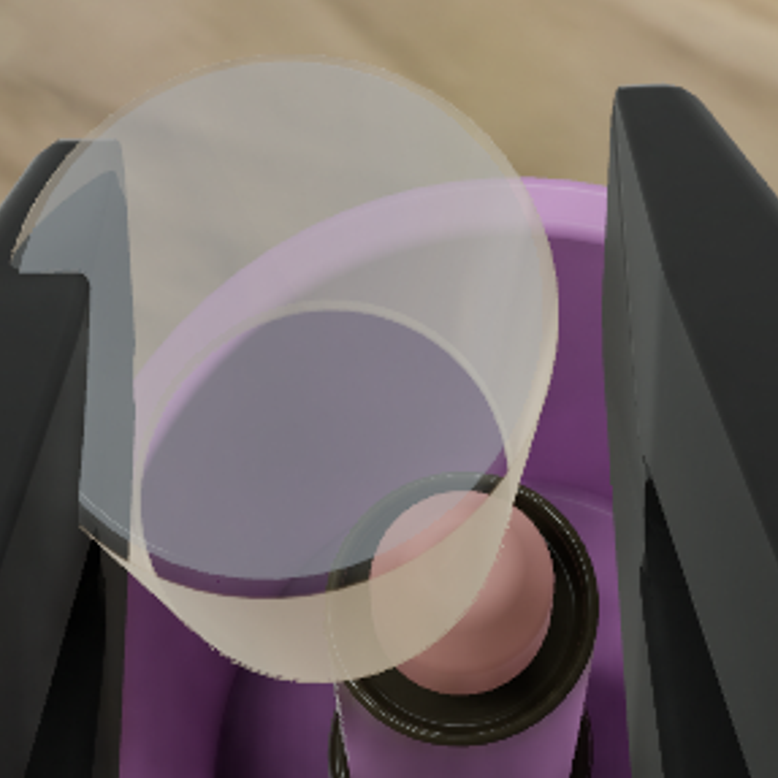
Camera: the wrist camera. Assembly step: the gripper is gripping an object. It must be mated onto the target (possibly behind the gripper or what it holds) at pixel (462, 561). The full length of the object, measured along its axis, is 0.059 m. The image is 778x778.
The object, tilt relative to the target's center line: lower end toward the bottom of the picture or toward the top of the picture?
up
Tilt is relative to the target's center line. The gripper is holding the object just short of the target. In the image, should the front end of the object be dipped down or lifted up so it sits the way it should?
down
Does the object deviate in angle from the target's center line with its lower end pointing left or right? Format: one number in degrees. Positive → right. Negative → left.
-0.7
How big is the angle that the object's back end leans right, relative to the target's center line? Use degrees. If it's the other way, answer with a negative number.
0.7
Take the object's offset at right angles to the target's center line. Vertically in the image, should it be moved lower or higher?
Lower
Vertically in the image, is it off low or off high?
High
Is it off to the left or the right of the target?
left
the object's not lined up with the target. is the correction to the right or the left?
to the right
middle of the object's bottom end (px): [325, 490]
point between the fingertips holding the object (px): [366, 231]
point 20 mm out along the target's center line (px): [468, 461]
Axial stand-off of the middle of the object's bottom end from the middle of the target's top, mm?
Can't tell exactly from nearly end-on: roughly 0 to 12 mm. A look from the side would help.
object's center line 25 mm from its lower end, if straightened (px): [312, 346]
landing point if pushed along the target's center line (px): [327, 517]
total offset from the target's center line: 7.9 mm
